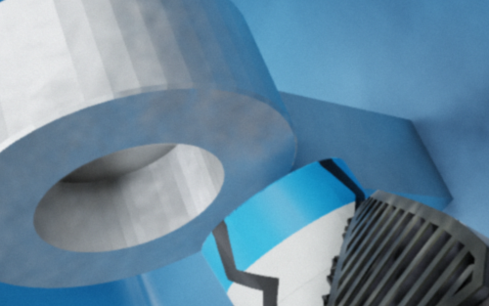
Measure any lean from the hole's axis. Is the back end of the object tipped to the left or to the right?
right
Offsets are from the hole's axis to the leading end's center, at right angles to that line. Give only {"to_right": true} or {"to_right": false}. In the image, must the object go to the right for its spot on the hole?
{"to_right": false}
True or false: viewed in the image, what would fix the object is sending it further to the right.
False
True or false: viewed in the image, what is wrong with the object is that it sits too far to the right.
True
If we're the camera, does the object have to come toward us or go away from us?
away from us
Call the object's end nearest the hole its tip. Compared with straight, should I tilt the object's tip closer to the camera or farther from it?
Farther from the camera.
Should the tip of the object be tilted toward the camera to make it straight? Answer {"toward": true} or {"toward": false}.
{"toward": false}
